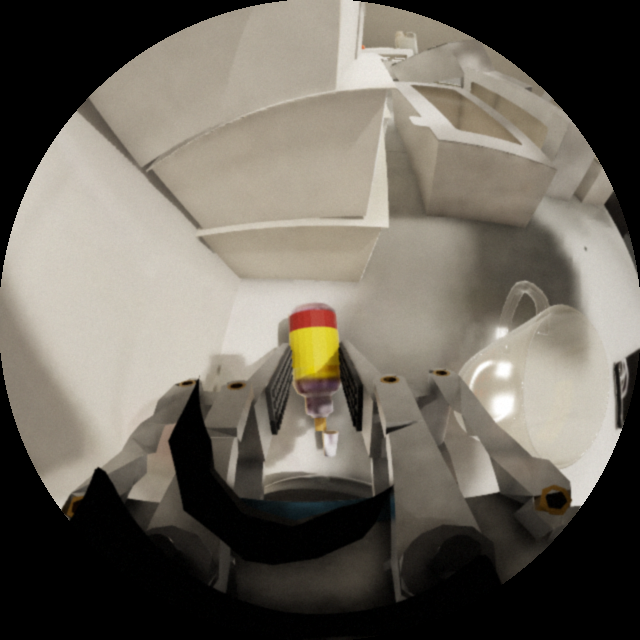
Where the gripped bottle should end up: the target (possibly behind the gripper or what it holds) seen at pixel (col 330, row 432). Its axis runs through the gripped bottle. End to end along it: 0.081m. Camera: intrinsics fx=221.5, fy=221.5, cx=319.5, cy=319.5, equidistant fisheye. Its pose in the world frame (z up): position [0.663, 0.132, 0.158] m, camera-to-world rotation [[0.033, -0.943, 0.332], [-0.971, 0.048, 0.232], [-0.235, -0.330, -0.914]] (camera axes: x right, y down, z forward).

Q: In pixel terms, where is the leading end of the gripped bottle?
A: (321, 429)
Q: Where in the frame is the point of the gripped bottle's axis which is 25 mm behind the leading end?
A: (318, 391)
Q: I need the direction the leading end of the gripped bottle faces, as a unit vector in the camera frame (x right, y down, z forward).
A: [0.08, 0.95, -0.29]
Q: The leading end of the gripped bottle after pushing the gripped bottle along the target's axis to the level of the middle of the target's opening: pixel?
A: (321, 433)
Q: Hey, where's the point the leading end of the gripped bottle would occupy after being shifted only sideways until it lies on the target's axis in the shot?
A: (330, 428)
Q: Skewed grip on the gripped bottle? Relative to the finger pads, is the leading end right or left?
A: right
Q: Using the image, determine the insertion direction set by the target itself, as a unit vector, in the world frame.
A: [-1.00, 0.00, -0.09]
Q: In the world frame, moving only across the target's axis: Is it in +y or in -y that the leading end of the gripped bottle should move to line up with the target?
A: -y
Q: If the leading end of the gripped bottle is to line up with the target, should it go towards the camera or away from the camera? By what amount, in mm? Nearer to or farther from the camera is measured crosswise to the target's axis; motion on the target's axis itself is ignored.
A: Can't tell exactly from this view: somewhere between 4.0 mm towards and 8.0 mm away. I'd look again from closer, or from another side.
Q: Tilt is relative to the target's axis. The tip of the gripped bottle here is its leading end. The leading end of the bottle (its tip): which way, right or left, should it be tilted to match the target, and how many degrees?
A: Left, 5°
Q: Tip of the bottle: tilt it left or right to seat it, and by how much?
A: Left by 5°
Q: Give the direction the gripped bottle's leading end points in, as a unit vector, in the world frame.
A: [-0.99, -0.10, -0.07]
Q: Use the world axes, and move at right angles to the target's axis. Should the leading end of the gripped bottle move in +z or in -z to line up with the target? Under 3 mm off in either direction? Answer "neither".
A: -z
